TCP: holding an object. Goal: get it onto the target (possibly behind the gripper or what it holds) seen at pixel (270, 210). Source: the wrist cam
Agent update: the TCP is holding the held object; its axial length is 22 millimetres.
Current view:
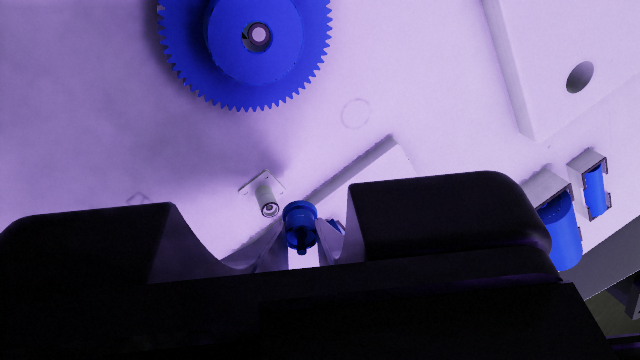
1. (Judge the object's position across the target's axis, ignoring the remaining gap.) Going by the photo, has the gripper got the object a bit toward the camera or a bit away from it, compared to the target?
A bit toward the camera, 3.0 mm.
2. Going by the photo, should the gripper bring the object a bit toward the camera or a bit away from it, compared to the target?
A bit away from the camera, 3.0 mm.
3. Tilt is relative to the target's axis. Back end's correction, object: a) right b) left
a
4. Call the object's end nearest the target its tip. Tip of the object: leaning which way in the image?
Right
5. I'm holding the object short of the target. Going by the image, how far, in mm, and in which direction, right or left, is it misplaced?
11.0 mm, right
